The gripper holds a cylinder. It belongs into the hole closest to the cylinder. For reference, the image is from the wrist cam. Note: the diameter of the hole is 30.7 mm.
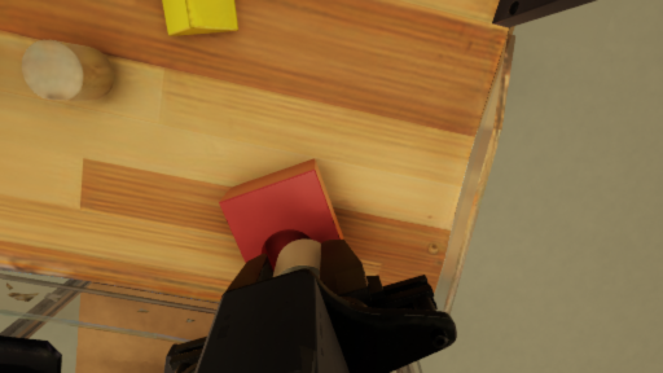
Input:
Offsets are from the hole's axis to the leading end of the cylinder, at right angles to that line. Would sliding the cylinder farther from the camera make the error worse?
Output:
No
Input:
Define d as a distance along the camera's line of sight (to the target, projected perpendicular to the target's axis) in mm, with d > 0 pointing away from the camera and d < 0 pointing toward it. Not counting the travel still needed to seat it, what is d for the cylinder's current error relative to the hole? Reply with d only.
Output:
-4.3
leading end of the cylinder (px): (305, 265)
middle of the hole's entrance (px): (289, 256)
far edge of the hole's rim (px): (287, 281)
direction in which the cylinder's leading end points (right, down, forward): [-0.03, -0.24, 0.97]
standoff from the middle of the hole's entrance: 18.0 mm
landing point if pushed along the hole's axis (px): (306, 250)
